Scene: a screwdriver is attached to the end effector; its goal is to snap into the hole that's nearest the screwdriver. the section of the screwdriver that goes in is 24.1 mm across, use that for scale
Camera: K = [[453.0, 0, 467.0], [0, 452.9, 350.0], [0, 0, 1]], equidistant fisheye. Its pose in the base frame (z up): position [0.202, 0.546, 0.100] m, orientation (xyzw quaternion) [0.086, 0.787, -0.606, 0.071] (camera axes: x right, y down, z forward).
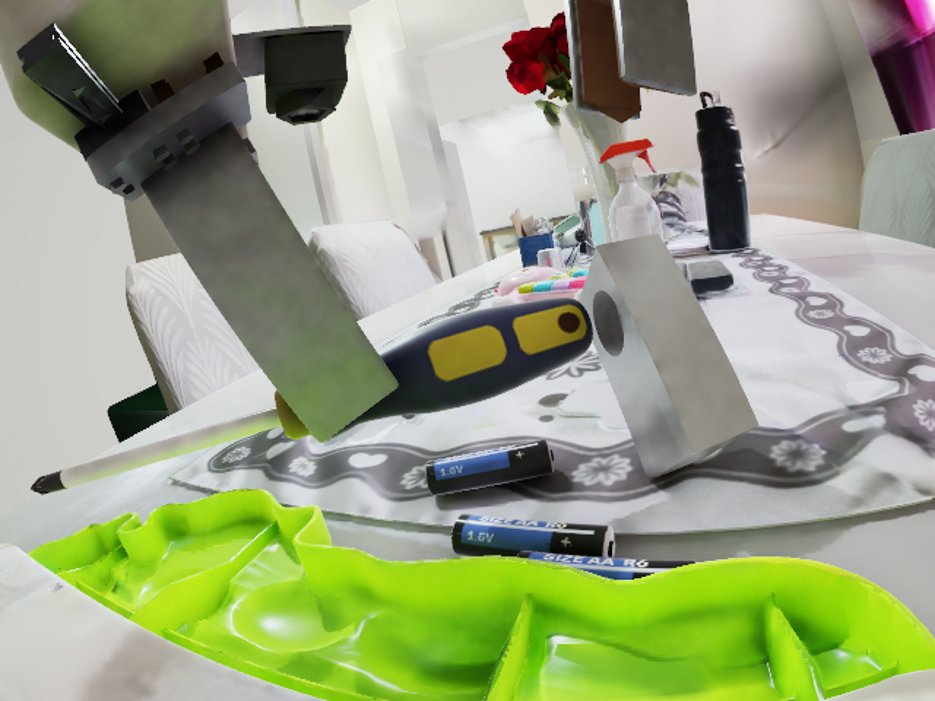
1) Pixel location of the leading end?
(579,324)
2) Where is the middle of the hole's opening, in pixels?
(607,323)
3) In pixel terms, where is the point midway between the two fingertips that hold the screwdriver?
(348,395)
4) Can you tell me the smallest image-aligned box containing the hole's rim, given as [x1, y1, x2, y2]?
[592, 290, 623, 356]
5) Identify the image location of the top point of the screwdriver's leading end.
(571,298)
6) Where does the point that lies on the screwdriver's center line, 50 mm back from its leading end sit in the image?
(454,362)
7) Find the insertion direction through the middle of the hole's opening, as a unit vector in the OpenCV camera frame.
[0.96, -0.25, 0.09]
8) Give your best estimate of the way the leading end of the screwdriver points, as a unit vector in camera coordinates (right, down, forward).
[0.91, -0.27, 0.32]
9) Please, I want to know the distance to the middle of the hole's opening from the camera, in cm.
16.7 cm
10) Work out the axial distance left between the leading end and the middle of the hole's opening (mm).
9 mm
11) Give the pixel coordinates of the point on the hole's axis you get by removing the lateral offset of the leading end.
(585,329)
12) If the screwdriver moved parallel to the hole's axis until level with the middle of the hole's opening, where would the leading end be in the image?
(601,318)
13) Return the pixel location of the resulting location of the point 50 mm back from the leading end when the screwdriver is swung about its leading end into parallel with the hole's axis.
(447,358)
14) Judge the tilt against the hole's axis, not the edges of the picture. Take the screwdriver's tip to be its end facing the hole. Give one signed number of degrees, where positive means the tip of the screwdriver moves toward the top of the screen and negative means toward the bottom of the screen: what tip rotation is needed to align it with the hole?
-2
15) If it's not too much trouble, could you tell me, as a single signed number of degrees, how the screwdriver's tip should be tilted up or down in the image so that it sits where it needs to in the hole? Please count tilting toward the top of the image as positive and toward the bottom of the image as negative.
-2°
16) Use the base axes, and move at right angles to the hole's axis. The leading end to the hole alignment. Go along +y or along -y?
+y
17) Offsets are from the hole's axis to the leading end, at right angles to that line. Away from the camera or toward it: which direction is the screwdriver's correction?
Toward the camera.
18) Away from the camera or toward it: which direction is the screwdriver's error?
Away from the camera.
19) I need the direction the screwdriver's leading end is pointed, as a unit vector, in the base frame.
[-0.94, -0.33, -0.02]
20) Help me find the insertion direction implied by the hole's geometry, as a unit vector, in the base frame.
[-0.99, -0.10, 0.00]
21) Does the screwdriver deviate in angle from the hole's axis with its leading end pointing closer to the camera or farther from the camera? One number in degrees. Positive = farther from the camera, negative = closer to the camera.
13
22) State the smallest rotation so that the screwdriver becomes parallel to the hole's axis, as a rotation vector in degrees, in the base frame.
[0, 1, -13]
